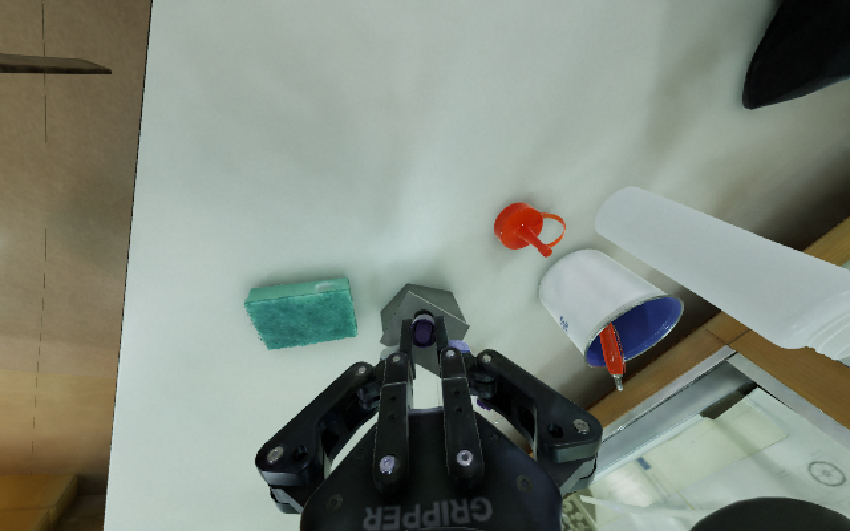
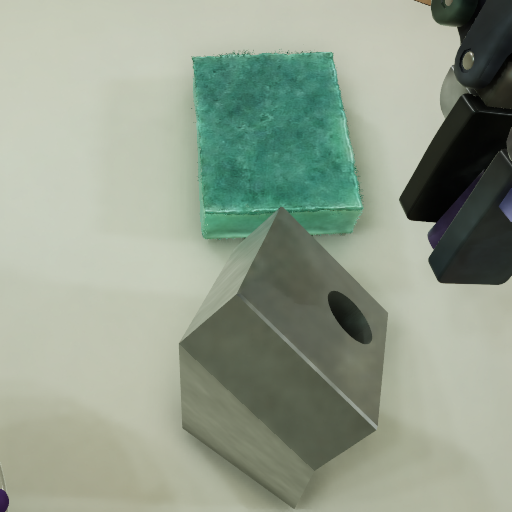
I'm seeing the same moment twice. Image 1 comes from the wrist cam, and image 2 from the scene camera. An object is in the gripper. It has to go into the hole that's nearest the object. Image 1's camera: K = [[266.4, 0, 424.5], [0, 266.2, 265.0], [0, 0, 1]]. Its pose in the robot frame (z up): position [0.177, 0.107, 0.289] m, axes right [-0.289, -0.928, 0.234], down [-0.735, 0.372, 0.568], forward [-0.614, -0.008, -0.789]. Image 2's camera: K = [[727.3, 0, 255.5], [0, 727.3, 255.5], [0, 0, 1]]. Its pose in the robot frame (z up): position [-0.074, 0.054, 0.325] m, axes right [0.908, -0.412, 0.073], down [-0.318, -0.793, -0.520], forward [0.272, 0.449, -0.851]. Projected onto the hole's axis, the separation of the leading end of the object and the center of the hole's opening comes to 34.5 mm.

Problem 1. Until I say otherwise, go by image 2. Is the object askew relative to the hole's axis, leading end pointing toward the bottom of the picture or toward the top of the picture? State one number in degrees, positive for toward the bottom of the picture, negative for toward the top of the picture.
5
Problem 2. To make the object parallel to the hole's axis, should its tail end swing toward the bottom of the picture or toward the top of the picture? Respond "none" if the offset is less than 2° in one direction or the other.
down
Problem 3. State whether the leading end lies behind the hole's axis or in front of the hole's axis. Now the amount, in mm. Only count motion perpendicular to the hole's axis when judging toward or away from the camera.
in front, 0.6 mm
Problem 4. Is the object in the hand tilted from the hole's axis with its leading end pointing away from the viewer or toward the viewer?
away
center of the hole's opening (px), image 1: [423, 320]
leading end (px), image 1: [424, 324]
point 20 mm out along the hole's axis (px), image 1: [422, 323]
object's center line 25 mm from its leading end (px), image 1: [422, 334]
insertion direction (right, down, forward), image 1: [0.03, 0.10, 0.99]
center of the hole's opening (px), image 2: [350, 317]
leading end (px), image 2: [448, 252]
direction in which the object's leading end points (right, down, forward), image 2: [-0.58, 0.65, 0.49]
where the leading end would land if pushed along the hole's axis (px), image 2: [354, 323]
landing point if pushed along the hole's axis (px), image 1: [425, 319]
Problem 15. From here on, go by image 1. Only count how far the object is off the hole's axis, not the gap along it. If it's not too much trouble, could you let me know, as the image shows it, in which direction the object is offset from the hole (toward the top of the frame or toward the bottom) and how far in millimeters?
Toward the top of the frame, 1.0 mm
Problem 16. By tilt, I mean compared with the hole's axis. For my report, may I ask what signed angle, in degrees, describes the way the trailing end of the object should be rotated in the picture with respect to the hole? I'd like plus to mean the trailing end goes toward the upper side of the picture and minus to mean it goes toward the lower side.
+7°
